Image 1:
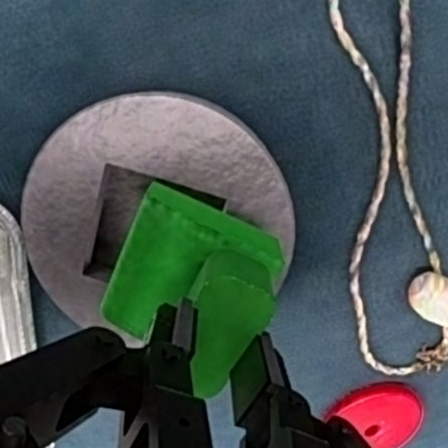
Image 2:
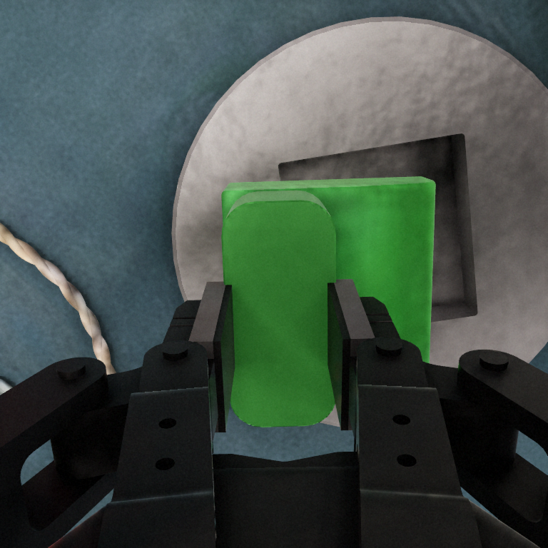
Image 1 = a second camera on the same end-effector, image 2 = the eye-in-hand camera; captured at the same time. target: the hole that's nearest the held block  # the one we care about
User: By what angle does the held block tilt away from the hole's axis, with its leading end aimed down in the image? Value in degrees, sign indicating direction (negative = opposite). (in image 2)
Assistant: 1

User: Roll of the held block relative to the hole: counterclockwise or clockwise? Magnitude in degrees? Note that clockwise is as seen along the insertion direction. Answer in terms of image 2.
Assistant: 7° clockwise

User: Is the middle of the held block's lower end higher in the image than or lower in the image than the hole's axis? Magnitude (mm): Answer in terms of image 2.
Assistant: 6.9 mm lower

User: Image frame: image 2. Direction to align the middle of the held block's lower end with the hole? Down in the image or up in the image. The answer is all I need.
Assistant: up

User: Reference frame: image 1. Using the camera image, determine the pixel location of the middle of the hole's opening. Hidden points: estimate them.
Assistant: (150, 239)

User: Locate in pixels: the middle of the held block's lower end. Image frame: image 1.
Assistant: (188, 267)

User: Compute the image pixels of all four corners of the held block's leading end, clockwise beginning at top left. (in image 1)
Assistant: (153, 179), (279, 238), (217, 338), (107, 292)

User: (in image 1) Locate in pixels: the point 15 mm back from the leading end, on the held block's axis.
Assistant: (185, 282)

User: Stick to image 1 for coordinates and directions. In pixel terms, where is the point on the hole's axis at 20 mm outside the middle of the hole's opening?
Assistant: (143, 255)

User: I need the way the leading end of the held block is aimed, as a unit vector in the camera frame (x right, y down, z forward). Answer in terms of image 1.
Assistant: [0.07, -0.44, 0.89]

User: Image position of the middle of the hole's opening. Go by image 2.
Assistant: (381, 241)

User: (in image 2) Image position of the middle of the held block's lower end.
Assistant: (326, 277)

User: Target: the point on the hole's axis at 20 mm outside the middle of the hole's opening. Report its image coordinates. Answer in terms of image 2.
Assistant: (391, 254)

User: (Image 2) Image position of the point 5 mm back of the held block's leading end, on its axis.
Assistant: (327, 281)

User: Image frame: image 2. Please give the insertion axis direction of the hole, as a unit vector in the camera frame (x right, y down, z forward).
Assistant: [0.00, -0.26, 0.97]

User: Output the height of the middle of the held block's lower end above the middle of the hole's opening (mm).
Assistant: 24.2

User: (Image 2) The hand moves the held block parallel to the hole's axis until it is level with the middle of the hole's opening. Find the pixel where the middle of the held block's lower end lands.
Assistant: (320, 260)

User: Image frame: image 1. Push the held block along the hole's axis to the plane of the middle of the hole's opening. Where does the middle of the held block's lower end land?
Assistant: (192, 246)

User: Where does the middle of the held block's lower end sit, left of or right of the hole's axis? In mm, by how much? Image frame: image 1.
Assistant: 22.9 mm right

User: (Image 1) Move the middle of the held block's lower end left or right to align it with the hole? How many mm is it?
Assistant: 22.9 mm left
